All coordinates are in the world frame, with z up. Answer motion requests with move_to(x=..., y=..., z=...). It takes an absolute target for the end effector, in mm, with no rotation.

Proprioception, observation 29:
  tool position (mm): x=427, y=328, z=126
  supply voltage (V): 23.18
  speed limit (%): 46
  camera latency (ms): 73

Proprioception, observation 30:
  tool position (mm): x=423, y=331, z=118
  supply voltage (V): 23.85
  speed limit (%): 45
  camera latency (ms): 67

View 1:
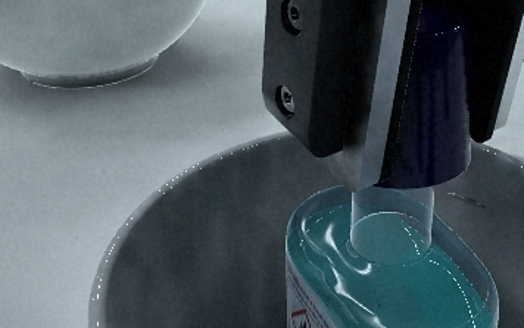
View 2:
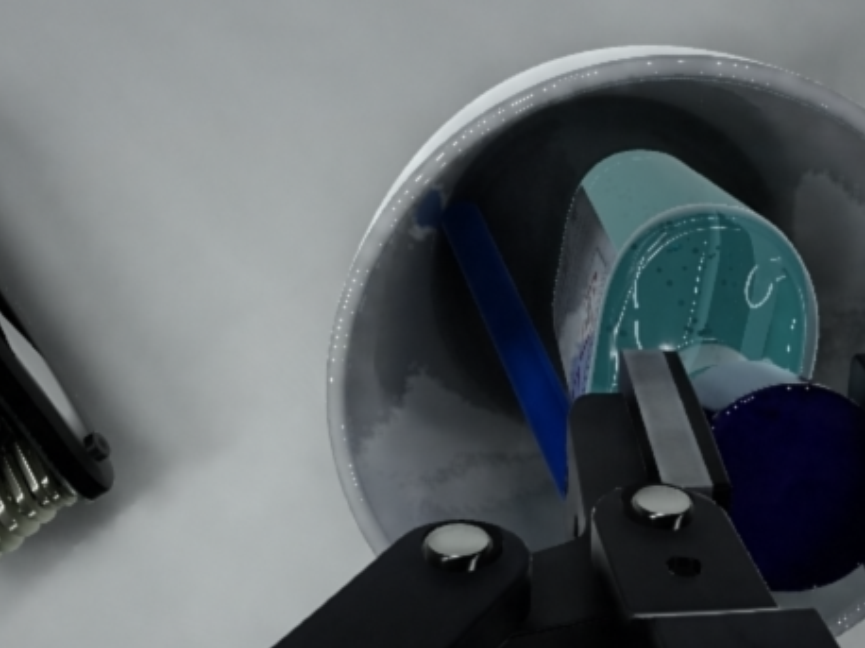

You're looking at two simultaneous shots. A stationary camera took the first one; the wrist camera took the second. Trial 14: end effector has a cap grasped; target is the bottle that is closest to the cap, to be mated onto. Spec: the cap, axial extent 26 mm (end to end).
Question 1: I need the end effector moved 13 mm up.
move_to(x=423, y=331, z=131)

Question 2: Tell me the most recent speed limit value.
45%
